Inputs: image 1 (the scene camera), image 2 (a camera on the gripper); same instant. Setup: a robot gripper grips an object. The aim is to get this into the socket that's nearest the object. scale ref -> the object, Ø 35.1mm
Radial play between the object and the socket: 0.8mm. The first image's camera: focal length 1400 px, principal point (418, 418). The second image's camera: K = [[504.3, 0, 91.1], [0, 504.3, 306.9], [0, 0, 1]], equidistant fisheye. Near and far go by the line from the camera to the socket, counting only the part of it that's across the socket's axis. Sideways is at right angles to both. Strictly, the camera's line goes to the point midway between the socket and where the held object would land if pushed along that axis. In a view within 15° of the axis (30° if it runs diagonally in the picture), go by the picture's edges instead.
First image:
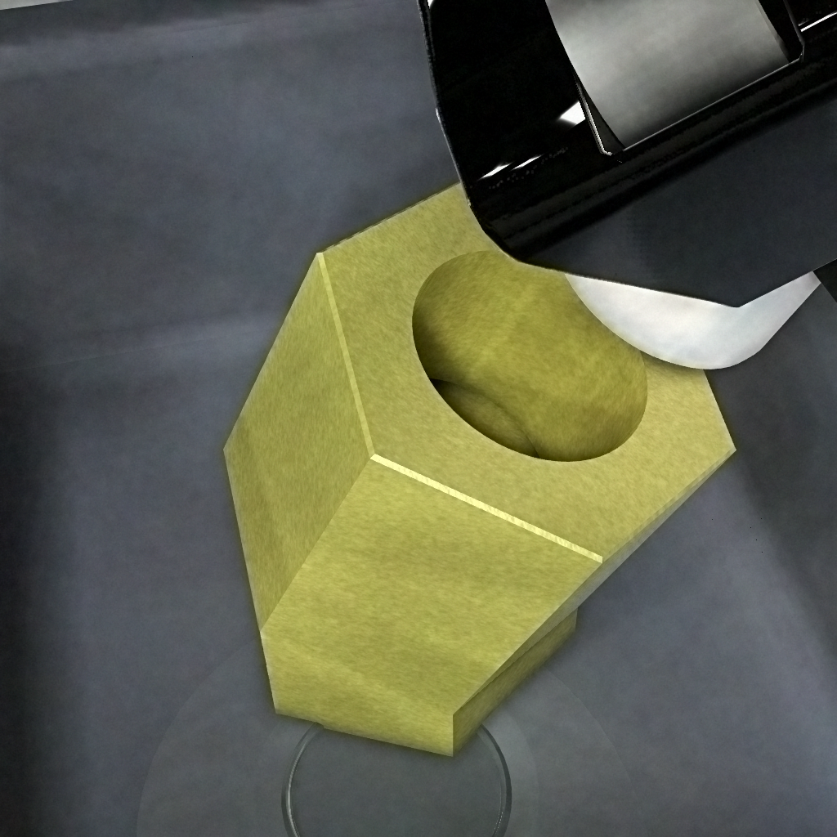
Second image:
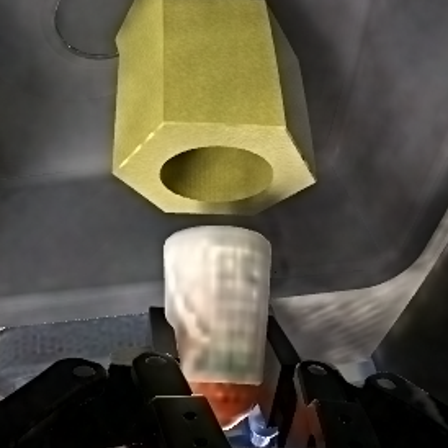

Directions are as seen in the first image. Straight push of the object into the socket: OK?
No. Tilt the object's rear end 3 degrees left and 2 degrees toward the camera, pivoting on its leading end. Move the object 6.9 mm left and 8.6 mm toward the camera. Then push it straight in.
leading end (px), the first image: (655, 270)
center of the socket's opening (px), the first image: (532, 351)
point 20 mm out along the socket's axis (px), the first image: (596, 263)
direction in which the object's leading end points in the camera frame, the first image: [-0.42, 0.53, 0.74]
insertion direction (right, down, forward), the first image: [-0.36, 0.54, 0.76]
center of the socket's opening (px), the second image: (216, 176)
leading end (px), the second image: (217, 241)
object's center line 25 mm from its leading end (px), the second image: (216, 317)
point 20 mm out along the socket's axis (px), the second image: (218, 234)
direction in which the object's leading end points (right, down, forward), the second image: [0.07, -0.98, 0.17]
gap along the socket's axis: 17.9 mm
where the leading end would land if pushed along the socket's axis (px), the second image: (216, 192)
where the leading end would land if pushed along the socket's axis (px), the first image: (595, 346)
